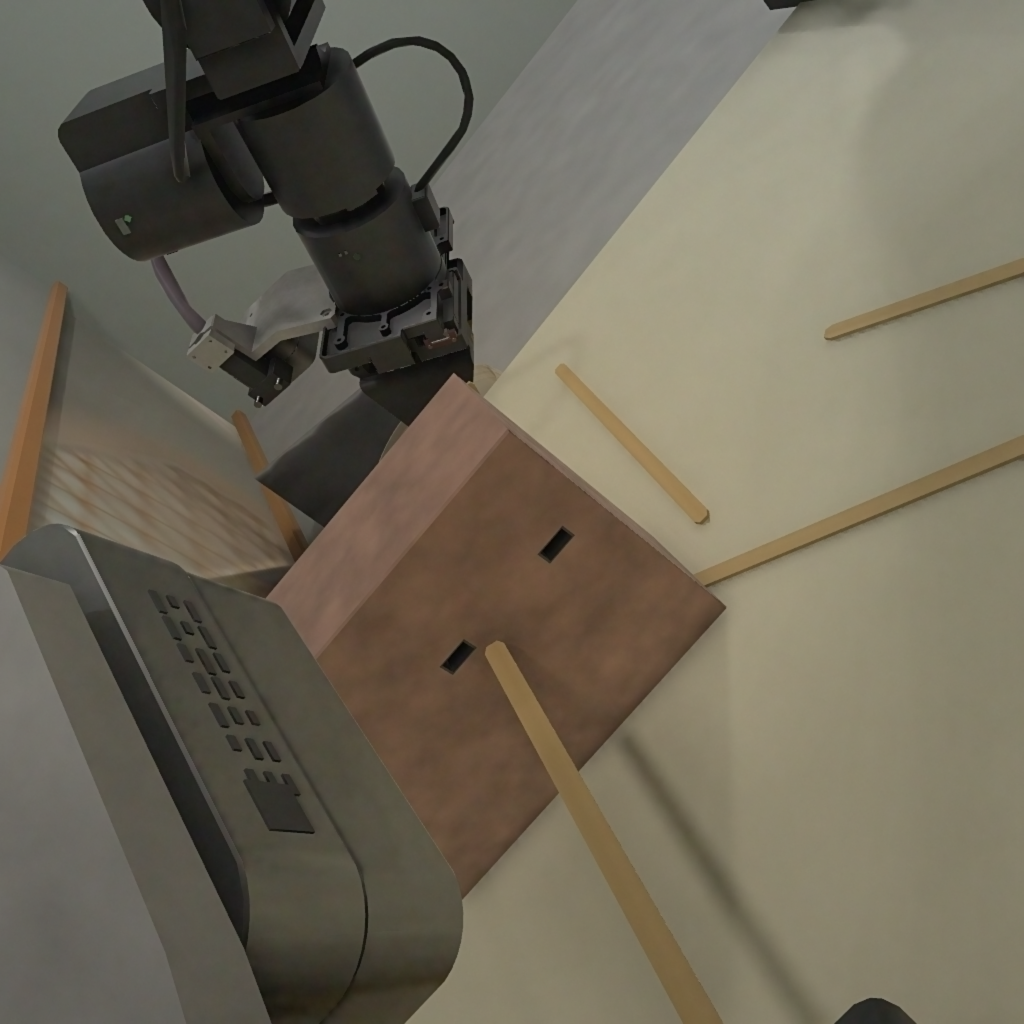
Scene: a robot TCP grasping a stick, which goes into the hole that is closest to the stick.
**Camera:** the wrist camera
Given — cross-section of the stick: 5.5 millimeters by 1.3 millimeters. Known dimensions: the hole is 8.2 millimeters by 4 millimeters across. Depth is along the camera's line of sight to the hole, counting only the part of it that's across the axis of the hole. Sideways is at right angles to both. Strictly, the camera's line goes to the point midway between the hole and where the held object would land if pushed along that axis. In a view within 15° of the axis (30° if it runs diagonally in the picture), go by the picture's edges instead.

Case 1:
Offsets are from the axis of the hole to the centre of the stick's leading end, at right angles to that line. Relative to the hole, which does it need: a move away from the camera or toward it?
away
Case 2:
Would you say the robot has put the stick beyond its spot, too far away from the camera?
No
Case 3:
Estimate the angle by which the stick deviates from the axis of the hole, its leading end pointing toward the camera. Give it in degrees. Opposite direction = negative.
2
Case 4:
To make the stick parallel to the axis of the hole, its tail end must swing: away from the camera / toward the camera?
Toward
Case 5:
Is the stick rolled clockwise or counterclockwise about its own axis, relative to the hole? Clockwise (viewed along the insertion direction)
Clockwise
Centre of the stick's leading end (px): (492, 645)
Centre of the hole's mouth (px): (458, 657)
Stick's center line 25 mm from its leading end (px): (526, 705)
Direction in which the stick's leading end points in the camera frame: [-0.32, -0.44, 0.84]
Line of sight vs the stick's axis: 39 degrees
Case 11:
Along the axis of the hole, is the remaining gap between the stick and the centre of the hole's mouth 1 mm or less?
No
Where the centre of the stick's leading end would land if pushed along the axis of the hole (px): (486, 635)
